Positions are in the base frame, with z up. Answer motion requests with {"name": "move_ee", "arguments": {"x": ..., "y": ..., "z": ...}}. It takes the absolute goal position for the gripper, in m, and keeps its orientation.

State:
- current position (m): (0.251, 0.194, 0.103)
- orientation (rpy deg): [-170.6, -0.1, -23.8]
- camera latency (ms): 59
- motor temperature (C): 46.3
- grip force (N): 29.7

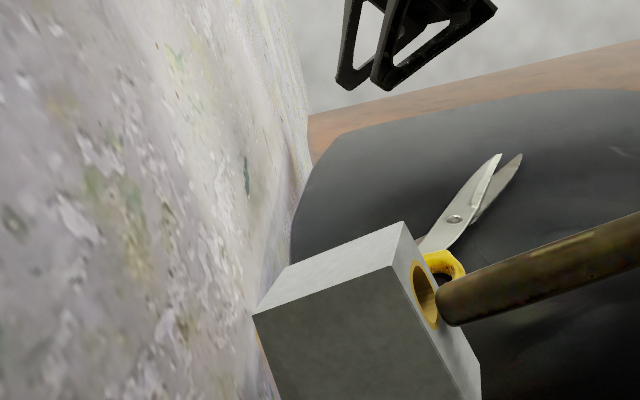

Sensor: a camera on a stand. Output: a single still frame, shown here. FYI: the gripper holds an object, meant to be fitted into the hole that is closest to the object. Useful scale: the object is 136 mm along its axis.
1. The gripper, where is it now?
(0.251, 0.194, 0.103)
